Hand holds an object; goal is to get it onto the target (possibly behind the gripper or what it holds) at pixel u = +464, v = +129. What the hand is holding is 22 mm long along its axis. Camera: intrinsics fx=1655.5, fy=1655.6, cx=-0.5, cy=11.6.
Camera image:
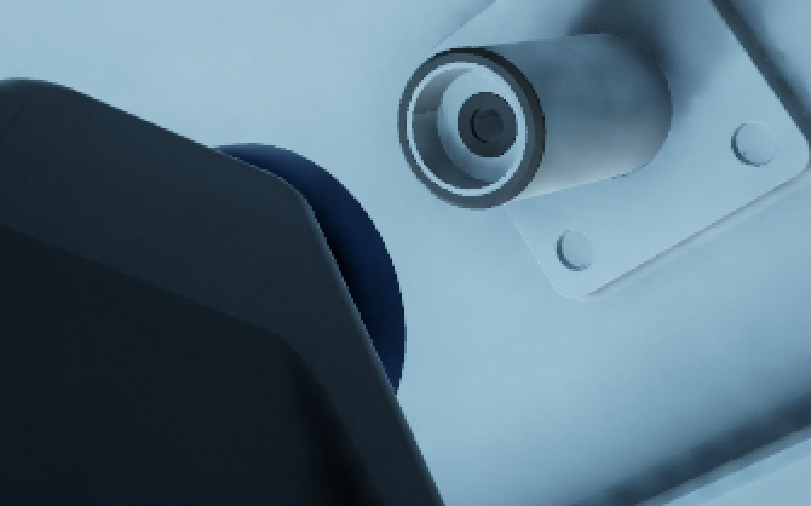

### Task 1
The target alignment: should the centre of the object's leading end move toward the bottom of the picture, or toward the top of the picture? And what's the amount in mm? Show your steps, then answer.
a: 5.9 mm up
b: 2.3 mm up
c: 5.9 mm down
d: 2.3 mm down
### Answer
Leading end at (267, 308), target at (464, 129)
Gap along the axis ≈ 21.4 mm
Pushed straight on, it lands at (526, 236)
Its miss has a component of 118.8 px toward the bottom of the picture
Scale that way ≈ 19.99 px/mm
Offset = 118.8 / 19.99 = 5.9 mm
Answer: a

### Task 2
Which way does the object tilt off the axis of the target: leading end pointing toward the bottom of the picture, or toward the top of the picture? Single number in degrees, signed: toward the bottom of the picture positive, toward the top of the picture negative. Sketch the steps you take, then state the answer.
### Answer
Leading end at (267, 308)
10 mm back along its center line: (104, 350)
If it were straight, that would be at (102, 353)
The difference has a component of 2.7 px toward the top of the picture
At about 27.71 px/mm, that's 2.7 / 27.71 = 0.1 mm
Its tail end leans asin(0.1 / 10) = 1° that way, so its leading end points toward the bottom of the picture
Answer: 1

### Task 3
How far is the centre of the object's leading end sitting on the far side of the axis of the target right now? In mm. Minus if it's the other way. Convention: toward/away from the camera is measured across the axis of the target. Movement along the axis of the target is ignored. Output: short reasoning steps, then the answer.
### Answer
Leading end at (267, 308), target at (464, 129)
Gap along the axis ≈ 21.4 mm
Pushed straight on, it lands at (526, 236)
Its miss has a component of 32.4 px to the near side
Scale that way ≈ 17.59 px/mm
Offset = 32.4 / 17.59 = 1.8 mm
Answer: -1.8

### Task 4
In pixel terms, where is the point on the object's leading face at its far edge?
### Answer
(145, 330)

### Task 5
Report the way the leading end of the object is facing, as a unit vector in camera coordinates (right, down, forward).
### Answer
[0.71, -0.03, 0.70]

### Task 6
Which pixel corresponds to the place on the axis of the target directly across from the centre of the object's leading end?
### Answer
(199, 175)
